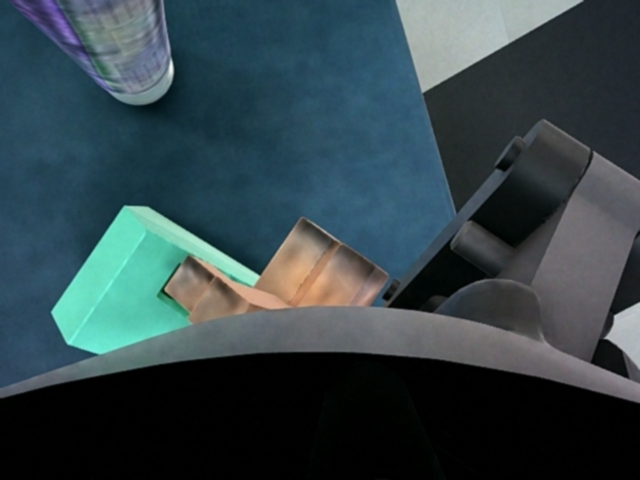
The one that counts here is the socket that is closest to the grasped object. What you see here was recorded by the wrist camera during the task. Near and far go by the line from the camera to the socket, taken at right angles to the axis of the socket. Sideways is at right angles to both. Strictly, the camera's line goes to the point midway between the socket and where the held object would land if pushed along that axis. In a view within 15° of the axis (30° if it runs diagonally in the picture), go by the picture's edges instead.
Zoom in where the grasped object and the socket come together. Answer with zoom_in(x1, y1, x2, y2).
zoom_in(70, 130, 300, 360)
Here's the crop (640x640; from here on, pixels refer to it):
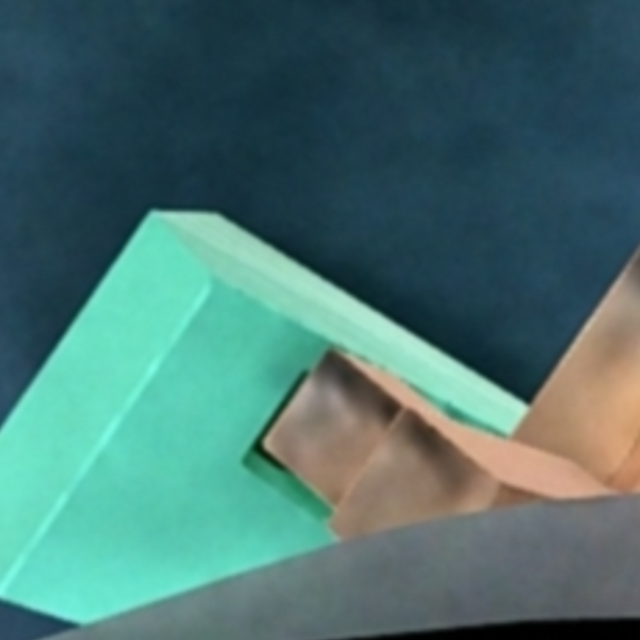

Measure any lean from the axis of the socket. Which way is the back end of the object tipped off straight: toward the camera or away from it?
The back end is tipped away from the camera.

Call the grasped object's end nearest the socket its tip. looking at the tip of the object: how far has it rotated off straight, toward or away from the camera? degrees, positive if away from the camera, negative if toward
-16°

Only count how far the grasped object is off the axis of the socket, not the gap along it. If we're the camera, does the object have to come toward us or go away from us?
away from us

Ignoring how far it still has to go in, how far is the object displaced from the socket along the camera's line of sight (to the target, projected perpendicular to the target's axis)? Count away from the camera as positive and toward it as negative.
-11 mm

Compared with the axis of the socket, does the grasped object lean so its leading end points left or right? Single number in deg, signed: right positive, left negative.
-5

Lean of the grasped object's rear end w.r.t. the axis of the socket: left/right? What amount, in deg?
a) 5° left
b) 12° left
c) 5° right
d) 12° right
c
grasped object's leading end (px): [358, 430]
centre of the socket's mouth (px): [353, 466]
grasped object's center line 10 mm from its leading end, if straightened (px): [395, 468]
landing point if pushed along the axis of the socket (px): [327, 397]
